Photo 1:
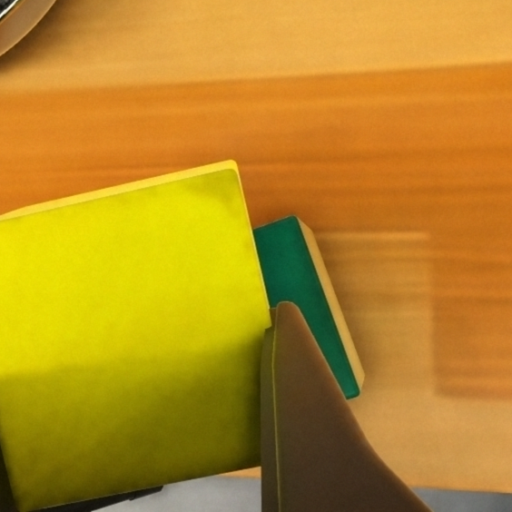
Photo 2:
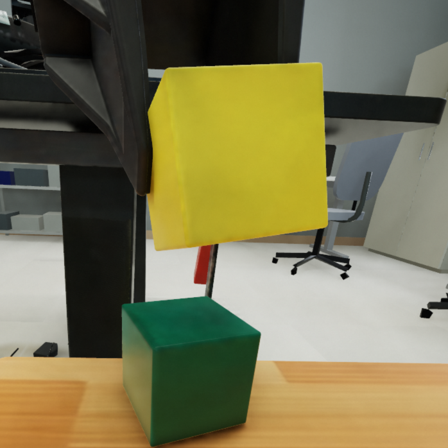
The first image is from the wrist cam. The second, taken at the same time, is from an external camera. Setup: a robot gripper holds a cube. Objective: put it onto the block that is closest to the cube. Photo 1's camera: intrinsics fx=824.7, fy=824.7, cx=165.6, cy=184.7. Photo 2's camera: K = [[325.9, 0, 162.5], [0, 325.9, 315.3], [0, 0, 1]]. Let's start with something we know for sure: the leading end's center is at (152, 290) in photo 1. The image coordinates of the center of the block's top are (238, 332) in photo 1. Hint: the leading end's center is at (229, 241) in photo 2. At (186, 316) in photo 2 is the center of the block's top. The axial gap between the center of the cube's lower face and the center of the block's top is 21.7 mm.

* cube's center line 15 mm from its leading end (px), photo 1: (139, 315)
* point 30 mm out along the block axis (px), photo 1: (194, 343)
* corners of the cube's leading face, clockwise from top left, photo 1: (20, 207), (235, 158), (284, 375), (71, 418)
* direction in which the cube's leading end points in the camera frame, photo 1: [0.08, -0.06, 0.99]
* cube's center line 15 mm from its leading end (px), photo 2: (222, 172)
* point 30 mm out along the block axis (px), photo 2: (195, 200)
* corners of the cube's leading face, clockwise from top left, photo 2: (154, 251), (255, 236), (330, 227), (187, 248)
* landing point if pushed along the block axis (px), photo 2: (218, 326)
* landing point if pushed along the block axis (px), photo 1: (189, 291)
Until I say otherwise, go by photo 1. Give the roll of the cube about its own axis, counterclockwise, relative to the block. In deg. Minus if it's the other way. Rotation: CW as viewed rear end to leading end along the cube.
-7
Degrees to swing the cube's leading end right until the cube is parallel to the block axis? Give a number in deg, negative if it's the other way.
10
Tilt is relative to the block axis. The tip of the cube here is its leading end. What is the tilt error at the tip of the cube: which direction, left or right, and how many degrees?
Left, 10°
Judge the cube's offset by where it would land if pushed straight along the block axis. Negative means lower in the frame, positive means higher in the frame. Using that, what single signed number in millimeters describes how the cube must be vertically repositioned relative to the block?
-6.3 mm
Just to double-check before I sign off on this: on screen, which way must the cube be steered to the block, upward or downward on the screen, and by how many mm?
Downward, 6.3 mm
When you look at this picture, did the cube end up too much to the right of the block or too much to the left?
left
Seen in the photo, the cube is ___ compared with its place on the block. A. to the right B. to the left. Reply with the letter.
B
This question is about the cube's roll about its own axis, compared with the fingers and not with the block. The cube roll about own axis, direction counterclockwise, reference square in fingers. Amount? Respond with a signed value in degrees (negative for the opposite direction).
1
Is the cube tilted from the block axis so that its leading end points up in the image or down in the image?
up
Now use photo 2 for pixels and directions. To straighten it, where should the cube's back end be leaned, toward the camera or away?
It should be leaned toward the camera.
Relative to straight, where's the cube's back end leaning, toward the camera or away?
It's leaning away from the camera.
